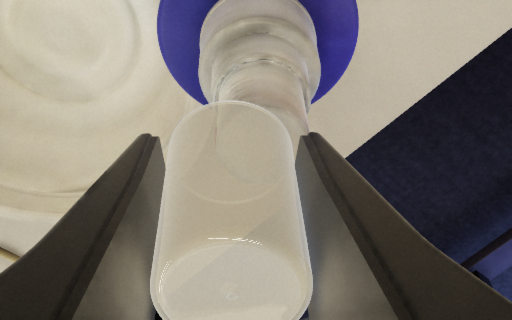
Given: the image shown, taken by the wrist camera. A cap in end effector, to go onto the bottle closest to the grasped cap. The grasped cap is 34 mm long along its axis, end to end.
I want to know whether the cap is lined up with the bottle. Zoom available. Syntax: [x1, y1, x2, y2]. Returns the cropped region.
[60, 30, 350, 320]
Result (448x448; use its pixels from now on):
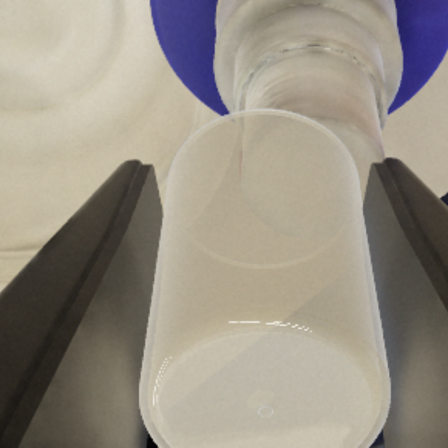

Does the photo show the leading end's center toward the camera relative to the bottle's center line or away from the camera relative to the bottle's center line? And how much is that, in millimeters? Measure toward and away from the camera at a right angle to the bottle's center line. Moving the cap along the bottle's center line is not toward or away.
0.2 mm toward

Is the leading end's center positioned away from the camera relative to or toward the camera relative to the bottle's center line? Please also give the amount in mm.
0.2 mm toward

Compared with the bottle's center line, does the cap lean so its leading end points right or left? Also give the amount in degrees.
1° left

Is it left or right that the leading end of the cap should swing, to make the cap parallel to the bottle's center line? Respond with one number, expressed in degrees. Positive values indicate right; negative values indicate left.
+1

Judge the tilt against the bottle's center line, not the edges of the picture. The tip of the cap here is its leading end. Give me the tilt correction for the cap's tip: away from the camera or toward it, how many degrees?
Toward the camera, 2°

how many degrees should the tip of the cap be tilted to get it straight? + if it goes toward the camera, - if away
+2°

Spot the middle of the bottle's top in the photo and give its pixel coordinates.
(314, 184)

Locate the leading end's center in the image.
(263, 193)

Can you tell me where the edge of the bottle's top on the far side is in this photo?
(314, 243)

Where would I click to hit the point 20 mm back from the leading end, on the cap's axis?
(264, 306)

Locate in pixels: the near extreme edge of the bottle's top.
(314, 120)

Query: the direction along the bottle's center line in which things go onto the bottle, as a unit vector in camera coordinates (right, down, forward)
[-0.03, -0.58, 0.81]

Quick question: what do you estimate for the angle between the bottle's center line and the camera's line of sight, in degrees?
35

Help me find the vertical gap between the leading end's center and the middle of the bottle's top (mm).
1.6

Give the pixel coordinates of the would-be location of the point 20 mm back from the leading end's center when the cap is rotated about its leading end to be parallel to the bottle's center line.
(262, 310)

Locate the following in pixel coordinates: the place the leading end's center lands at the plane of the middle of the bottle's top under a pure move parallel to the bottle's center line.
(263, 184)

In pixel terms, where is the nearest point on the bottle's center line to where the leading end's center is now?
(315, 193)

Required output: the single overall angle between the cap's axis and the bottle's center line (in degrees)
2
